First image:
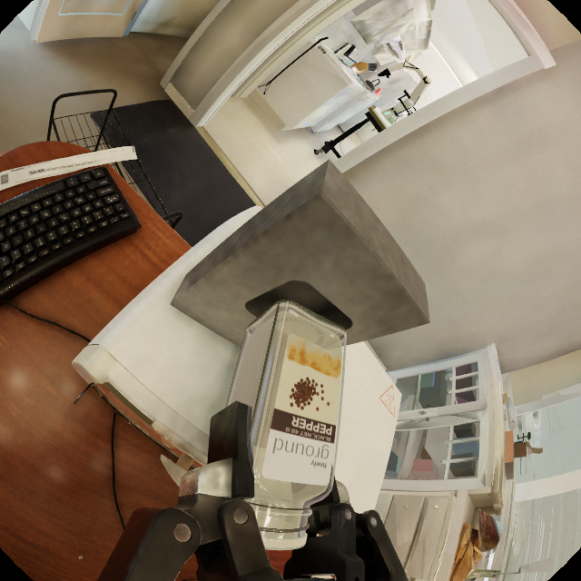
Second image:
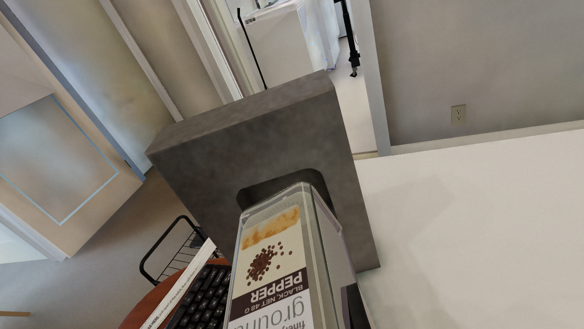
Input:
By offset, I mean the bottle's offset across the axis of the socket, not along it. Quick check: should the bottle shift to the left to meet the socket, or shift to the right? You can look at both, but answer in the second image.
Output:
It should shift to the left.
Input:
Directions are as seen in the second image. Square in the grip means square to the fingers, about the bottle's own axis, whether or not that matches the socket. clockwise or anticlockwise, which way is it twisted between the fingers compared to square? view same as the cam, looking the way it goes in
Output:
anticlockwise
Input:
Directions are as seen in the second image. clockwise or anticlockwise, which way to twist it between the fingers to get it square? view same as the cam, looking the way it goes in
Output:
clockwise
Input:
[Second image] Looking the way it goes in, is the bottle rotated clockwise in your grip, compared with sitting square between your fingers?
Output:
No
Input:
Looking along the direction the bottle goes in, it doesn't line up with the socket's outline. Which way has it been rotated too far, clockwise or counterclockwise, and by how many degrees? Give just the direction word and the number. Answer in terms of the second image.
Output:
counterclockwise 12
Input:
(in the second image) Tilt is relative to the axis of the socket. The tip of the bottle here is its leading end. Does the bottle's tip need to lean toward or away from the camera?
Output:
It needs to lean toward the camera.
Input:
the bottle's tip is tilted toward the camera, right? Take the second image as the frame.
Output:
no
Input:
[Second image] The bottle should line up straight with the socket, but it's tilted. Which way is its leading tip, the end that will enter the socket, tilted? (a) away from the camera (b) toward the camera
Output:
a
